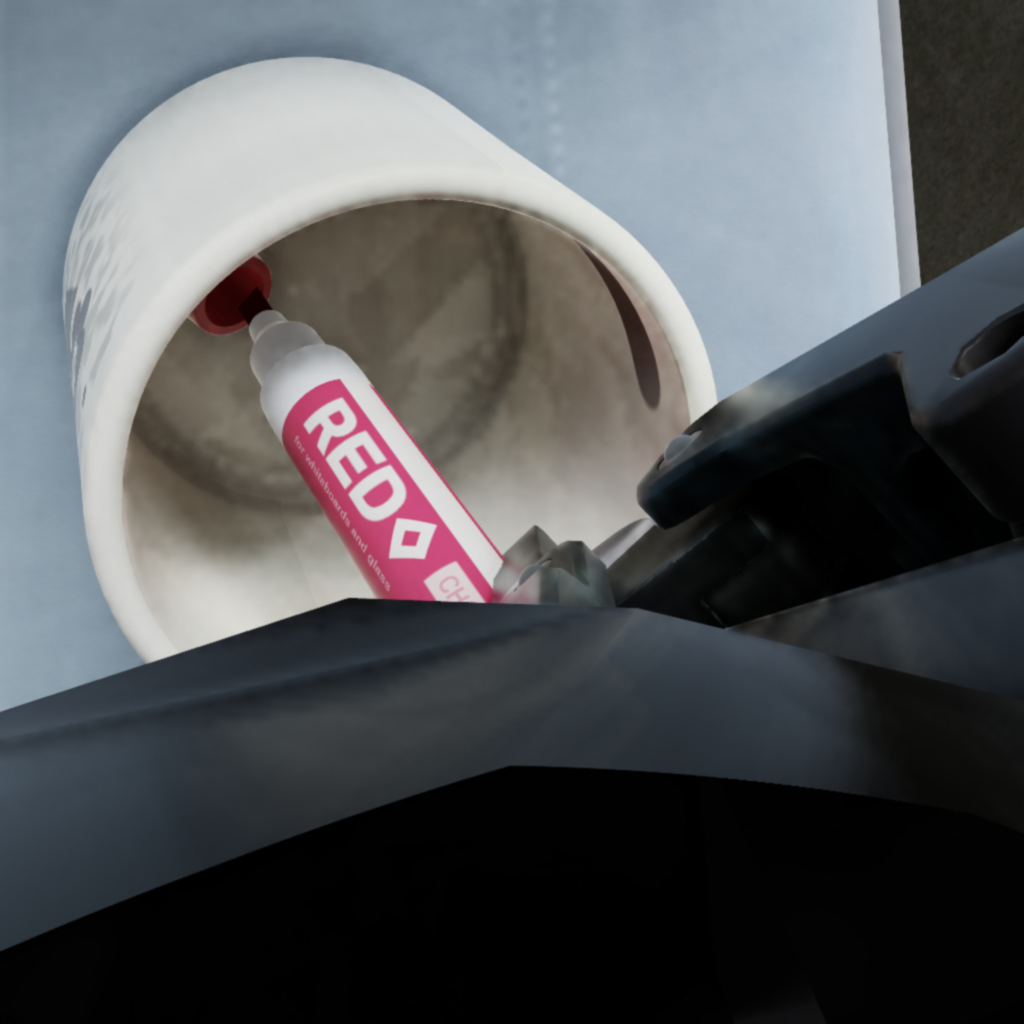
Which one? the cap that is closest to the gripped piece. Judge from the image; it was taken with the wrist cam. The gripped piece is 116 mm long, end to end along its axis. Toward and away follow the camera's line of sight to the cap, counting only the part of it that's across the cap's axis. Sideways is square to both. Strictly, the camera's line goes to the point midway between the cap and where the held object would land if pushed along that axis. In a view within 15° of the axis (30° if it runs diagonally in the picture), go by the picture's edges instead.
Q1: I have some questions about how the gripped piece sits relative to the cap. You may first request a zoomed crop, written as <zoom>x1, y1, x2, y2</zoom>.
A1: <zoom>40, 90, 380, 430</zoom>
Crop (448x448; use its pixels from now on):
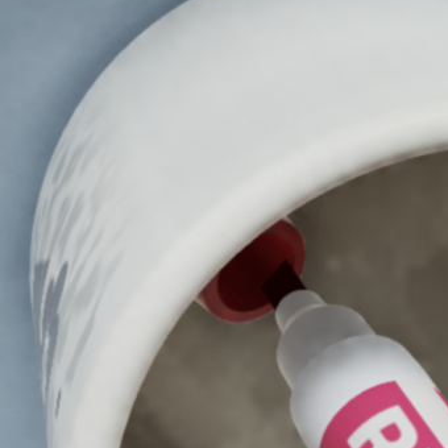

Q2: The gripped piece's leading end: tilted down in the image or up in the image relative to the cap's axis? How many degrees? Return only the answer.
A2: Up, 8.2 deg

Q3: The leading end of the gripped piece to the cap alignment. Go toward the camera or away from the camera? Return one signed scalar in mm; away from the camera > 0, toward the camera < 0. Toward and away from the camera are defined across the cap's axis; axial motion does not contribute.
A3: 11.1

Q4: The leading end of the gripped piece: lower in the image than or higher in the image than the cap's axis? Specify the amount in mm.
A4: Higher, 1.8 mm

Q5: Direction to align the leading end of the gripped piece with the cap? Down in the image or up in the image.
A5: Down

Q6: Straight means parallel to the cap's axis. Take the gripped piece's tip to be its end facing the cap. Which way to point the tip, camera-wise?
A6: Toward the camera.

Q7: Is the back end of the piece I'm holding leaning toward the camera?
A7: Yes.
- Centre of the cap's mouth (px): [256, 273]
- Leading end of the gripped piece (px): [280, 276]
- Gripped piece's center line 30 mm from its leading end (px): [375, 414]
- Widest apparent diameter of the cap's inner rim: 91 px
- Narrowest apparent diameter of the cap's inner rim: 63 px
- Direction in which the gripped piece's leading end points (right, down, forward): [-0.49, -0.63, 0.60]
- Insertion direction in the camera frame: [-0.66, -0.60, 0.44]
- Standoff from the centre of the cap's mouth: 13.3 mm
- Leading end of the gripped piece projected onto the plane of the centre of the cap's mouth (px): [222, 222]
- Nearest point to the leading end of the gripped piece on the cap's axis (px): [313, 326]
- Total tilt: 13.6 deg
